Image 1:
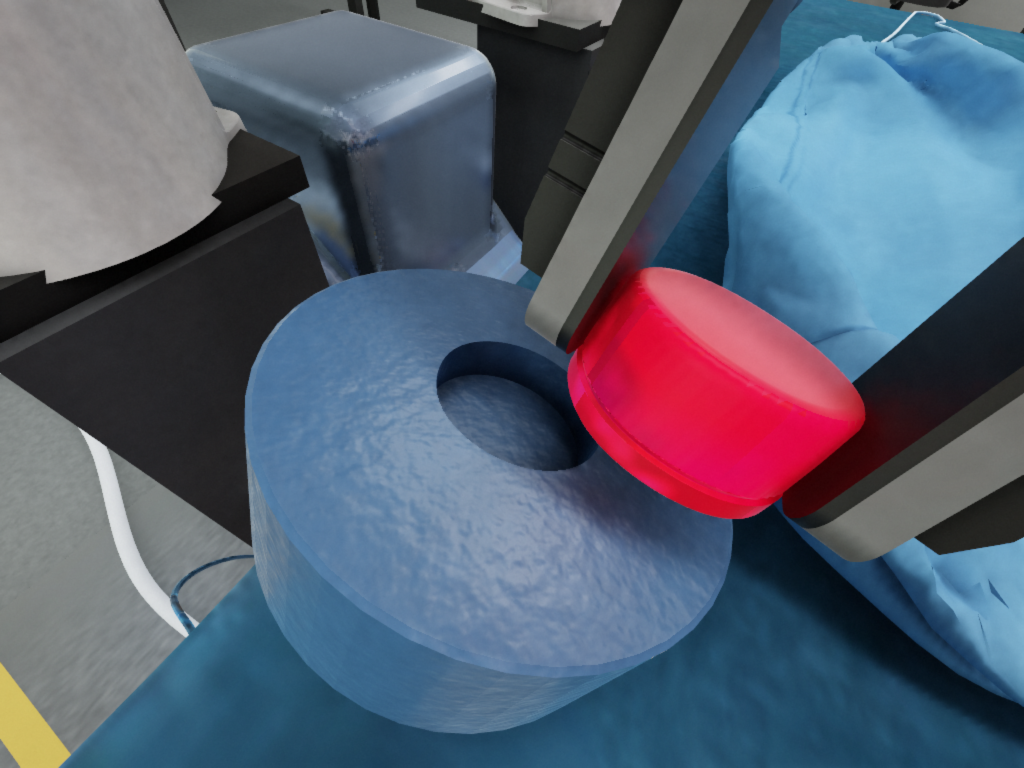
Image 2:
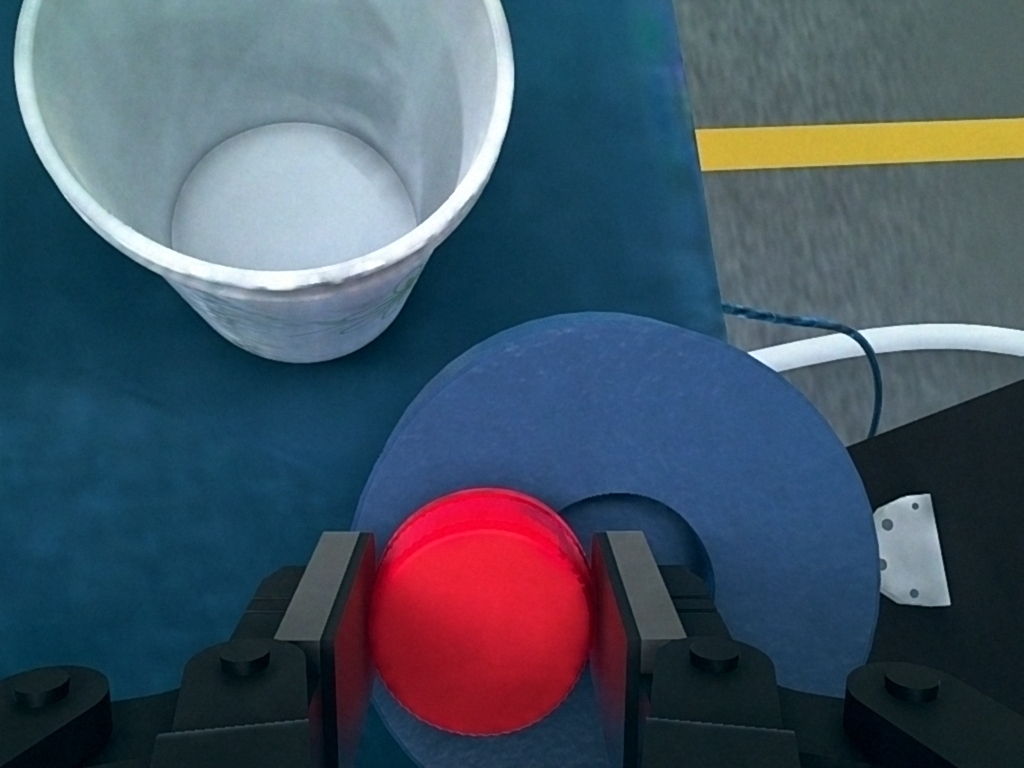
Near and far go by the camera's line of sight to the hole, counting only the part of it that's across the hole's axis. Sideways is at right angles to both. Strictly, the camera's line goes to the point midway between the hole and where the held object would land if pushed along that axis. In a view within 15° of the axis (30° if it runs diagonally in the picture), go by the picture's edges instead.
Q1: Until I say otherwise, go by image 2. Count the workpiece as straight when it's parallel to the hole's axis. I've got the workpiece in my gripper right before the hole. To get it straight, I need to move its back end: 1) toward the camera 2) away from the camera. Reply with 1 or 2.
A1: 1
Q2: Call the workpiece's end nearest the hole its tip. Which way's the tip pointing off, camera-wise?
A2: Toward the camera.
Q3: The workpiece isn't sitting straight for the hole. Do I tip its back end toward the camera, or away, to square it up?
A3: Toward
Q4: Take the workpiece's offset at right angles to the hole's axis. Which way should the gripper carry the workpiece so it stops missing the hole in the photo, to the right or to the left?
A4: It should carry it to the right.
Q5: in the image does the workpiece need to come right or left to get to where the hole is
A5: right
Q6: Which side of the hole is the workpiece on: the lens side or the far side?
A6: the lens side
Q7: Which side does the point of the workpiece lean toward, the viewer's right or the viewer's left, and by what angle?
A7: The viewer's right, 2°
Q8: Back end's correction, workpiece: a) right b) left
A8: a
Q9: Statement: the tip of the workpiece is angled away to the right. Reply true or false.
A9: true
